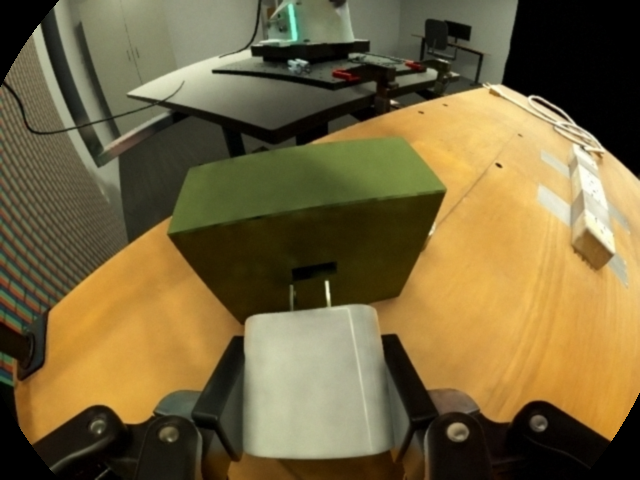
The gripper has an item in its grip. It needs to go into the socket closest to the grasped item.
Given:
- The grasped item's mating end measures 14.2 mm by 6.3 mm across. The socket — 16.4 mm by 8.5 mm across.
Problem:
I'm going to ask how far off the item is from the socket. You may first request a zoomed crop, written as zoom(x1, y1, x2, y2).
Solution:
zoom(200, 240, 400, 440)
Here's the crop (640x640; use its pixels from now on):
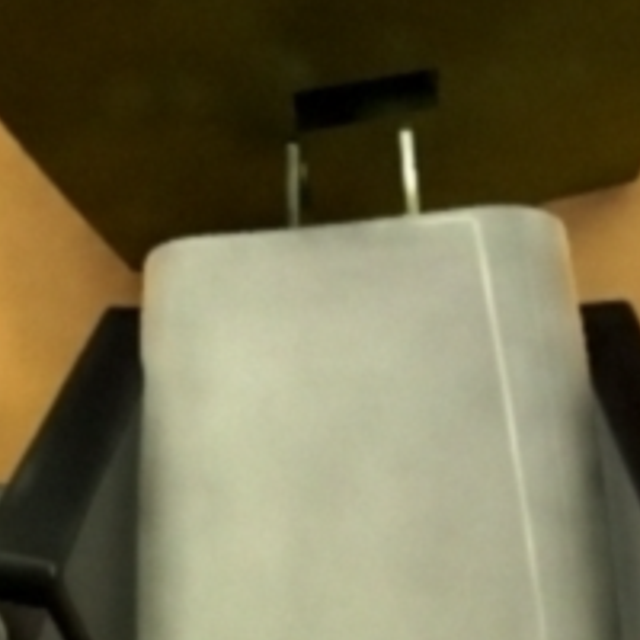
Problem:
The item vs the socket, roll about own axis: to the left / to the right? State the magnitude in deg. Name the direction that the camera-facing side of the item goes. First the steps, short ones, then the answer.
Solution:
Across its leading end, its midline runs from [292, 143] to [414, 128]
Matched to the socket, that would run from [290, 140] to [414, 131]
So it's rolled about 6° to the left
Final answer: 6 degrees left
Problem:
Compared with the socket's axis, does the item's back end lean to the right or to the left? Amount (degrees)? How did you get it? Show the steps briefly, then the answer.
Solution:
Leading end at [352, 136]
50 mm back along its center line: [379, 596]
If it were straight, that would be at [442, 589]
The difference has a component of 62.9 px to the left
At about 10.96 px/mm, that's 62.9 / 10.96 = 5.7 mm
Its back end leans asin(5.7 / 50) = 7° that way, so its leading end points to the right
Final answer: 7 degrees left
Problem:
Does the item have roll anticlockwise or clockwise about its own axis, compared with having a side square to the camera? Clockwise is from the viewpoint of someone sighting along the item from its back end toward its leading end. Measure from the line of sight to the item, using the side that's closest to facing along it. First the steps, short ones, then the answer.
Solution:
Across its leading end, its midline runs from [292, 143] to [414, 128]
Square to the camera, that would run from [290, 138] to [414, 133]
So it's rolled about 9° anticlockwise
Final answer: Anticlockwise
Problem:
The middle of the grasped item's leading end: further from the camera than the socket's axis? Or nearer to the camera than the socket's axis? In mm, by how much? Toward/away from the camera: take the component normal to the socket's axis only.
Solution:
4.3 mm further
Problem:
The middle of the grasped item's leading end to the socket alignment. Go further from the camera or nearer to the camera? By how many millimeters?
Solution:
4.3 mm nearer
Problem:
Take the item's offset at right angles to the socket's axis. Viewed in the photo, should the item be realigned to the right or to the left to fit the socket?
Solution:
Right
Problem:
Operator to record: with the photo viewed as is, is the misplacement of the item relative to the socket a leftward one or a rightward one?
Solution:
Leftward
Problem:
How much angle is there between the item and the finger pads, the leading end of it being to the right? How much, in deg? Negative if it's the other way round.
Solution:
-2
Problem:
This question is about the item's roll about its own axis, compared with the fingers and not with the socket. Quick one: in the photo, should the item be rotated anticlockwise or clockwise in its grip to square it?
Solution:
It should be rotated clockwise in its grip.
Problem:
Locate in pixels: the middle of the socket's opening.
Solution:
[365, 101]
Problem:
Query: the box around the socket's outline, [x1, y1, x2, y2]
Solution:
[286, 67, 438, 132]
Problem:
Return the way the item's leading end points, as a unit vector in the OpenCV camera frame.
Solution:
[-0.06, -0.78, 0.62]
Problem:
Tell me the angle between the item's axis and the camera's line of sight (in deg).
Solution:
61
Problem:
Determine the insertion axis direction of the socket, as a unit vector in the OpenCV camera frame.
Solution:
[-0.18, -0.76, 0.63]
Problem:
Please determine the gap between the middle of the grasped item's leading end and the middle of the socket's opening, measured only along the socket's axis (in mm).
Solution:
1.6
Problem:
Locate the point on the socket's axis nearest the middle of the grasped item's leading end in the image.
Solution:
[367, 113]
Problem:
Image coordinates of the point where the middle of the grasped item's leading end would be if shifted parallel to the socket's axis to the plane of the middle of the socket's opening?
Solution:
[350, 124]
